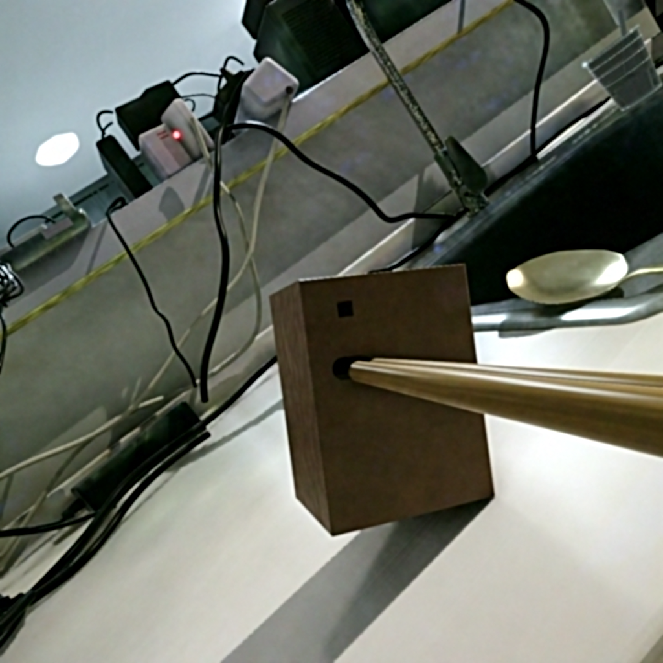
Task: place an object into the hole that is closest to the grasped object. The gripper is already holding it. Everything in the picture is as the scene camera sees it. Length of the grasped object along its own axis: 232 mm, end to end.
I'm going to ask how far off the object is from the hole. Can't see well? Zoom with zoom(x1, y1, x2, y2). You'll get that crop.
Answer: zoom(280, 270, 420, 410)
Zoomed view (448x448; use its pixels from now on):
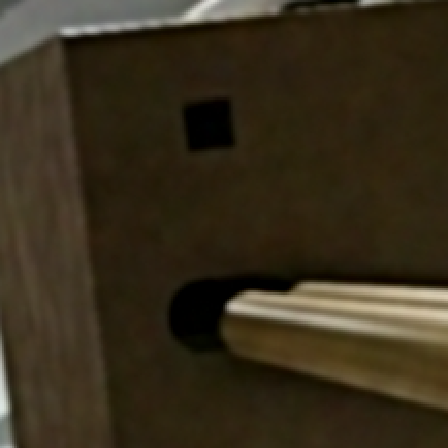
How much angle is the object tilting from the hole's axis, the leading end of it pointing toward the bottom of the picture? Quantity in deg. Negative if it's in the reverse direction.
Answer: -1
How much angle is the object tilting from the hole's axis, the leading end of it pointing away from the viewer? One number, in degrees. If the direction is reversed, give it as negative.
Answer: 0
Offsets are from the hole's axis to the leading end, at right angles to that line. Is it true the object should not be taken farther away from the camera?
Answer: Yes
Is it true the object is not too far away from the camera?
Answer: No
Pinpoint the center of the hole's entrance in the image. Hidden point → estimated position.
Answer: (233,311)
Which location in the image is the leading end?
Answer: (277,319)
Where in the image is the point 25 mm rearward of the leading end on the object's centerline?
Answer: (407,338)
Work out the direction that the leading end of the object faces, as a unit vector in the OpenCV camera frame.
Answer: [-0.30, 0.02, 0.95]
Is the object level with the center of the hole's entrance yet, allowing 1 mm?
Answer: No
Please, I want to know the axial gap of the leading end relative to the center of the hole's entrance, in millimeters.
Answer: 8.5 mm
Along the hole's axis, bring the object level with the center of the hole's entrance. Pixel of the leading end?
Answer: (241,316)
